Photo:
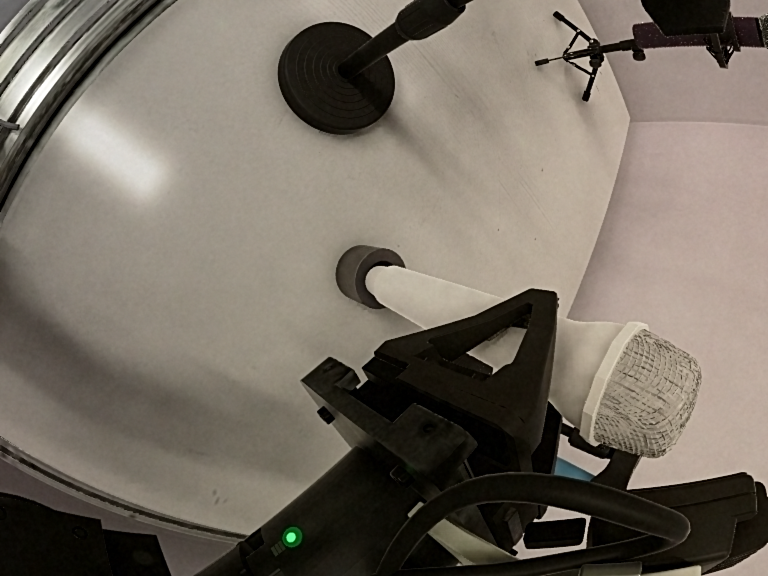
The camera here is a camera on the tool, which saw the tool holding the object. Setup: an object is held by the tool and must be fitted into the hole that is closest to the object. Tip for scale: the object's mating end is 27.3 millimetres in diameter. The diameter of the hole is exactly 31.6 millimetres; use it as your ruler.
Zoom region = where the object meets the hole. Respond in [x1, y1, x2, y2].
[320, 190, 490, 360]
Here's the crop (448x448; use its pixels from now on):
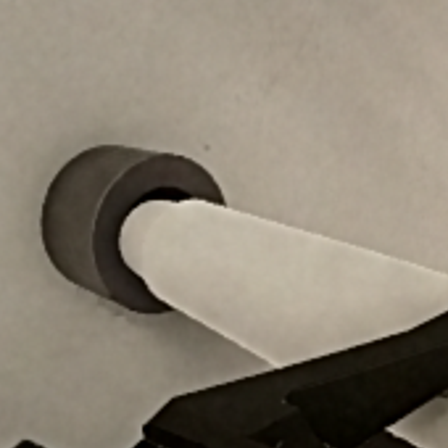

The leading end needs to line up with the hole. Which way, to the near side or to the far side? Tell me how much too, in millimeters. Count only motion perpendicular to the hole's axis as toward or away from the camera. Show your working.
Leading end at (153, 237), hole at (163, 235)
Gap along the axis ≈ 3.6 mm
Pushed straight in, it lands at (147, 235)
Its miss has a component of 15.8 px to the near side
Scale that way ≈ 2.63 px/mm
Offset = 15.8 / 2.63 = 6.0 mm
Answer: 6.0 mm to the far side

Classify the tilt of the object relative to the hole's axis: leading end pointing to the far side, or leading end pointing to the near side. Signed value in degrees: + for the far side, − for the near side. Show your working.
If it were straight, the object would be seen about 33° from end-on
It's seen about 30° from end-on
Its rear end leans 33 - 30 = 3° to the near side, so its leading end points to the far side
Answer: 3

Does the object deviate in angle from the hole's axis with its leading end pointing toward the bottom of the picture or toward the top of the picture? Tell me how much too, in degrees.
3° up

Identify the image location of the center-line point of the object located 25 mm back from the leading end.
(192, 254)

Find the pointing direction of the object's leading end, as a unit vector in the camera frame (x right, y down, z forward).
[-0.47, -0.21, 0.86]
